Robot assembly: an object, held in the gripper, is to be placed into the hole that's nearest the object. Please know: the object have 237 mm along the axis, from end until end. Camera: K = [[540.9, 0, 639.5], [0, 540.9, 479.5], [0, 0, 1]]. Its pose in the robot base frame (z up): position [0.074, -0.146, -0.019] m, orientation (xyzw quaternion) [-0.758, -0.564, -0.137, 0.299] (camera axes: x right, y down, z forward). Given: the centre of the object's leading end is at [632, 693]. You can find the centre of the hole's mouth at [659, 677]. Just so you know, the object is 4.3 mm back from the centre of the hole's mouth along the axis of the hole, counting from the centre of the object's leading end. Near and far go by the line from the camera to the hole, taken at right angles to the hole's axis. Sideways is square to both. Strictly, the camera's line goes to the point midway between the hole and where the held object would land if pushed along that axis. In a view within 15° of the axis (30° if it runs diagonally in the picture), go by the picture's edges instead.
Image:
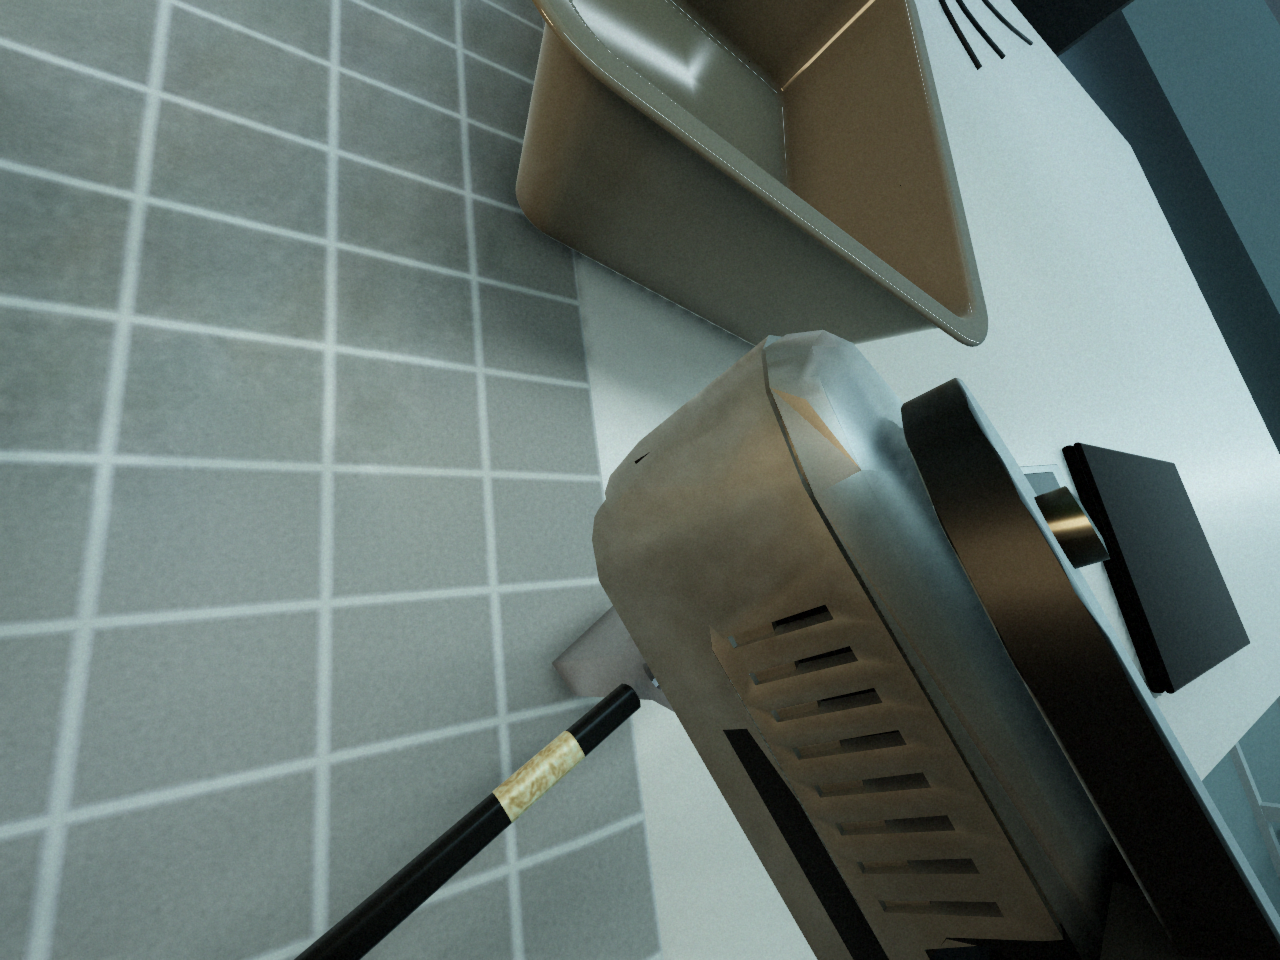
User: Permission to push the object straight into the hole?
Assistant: No. Swing the object's back end 7 deg to the right and 5 deg nearer to the camera, pivoting on its leading end. Move the object 2 mm to the right and 9 mm nearer to the camera. Then guide it straight in.
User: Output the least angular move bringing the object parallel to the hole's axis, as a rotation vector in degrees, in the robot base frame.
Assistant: [-7, -2, 4]
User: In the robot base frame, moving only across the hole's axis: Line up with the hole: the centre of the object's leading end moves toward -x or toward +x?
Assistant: -x
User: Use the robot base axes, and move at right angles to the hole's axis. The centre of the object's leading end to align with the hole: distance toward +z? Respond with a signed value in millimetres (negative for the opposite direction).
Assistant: 9
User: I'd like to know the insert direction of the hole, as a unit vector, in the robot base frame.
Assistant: [-0.32, 0.95, 0.00]
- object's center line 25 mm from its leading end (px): [554, 761]
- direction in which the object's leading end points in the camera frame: [0.73, -0.44, 0.51]
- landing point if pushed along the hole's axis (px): [642, 682]
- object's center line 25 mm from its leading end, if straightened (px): [563, 770]
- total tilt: 9 deg
